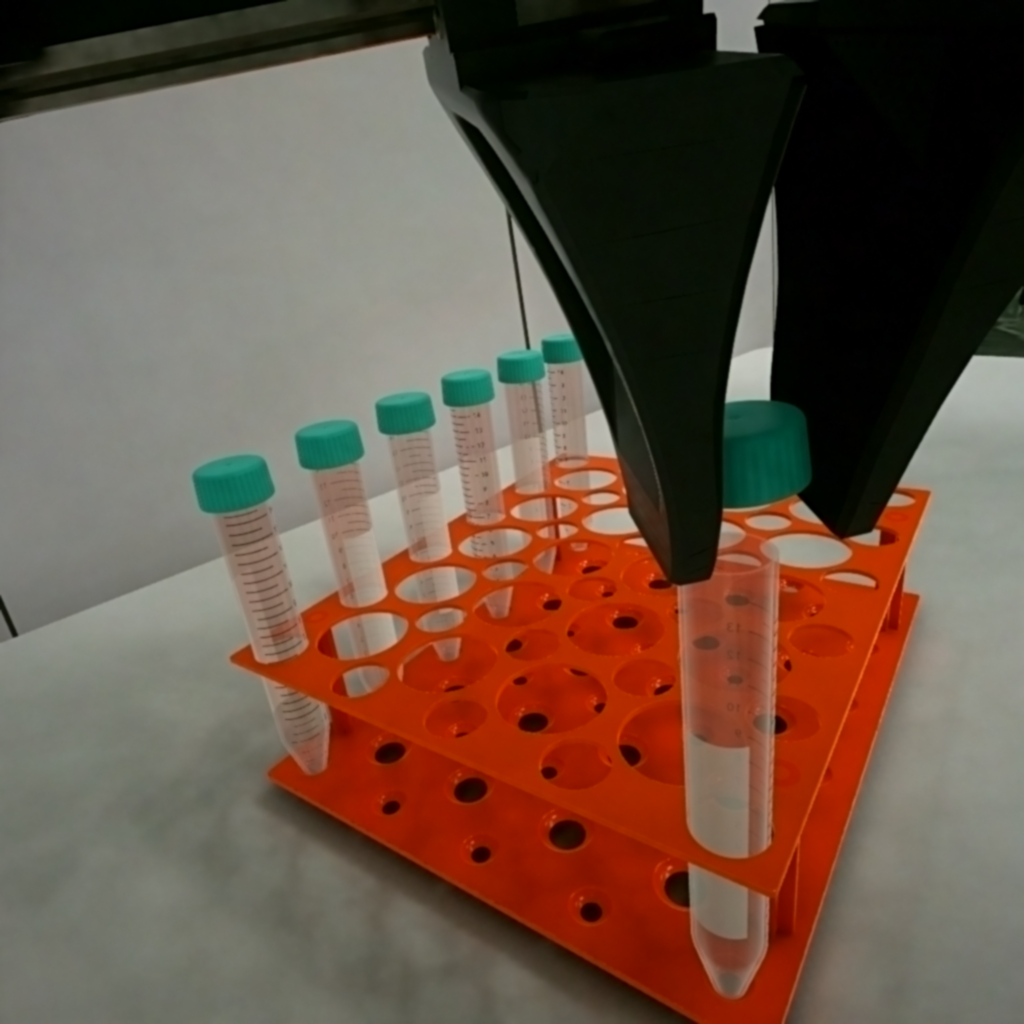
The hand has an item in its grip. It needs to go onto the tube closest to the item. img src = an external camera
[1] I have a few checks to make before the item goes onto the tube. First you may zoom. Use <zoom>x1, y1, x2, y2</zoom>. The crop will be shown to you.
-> <zoom>610, 360, 870, 620</zoom>
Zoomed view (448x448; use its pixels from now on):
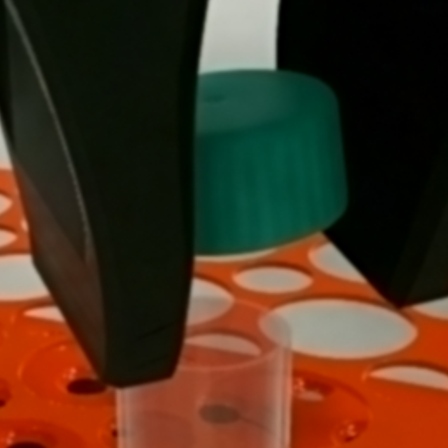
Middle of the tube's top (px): (201, 330)
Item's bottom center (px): (224, 209)
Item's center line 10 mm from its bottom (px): (215, 107)
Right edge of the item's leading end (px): (347, 199)
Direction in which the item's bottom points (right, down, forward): [0.20, 0.90, 0.38]
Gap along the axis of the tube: 13.5 mm
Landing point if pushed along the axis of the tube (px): (223, 339)
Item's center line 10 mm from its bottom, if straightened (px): (224, 105)

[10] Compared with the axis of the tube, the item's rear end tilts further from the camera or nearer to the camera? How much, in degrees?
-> Nearer, 1 deg

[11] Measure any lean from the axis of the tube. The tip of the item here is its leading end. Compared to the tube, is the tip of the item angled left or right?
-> Right.

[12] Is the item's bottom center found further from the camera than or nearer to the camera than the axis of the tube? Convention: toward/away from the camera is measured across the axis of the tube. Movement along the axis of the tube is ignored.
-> Nearer

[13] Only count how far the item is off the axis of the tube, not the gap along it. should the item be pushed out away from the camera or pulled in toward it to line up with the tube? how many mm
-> pushed out away from the camera, 1.8 mm
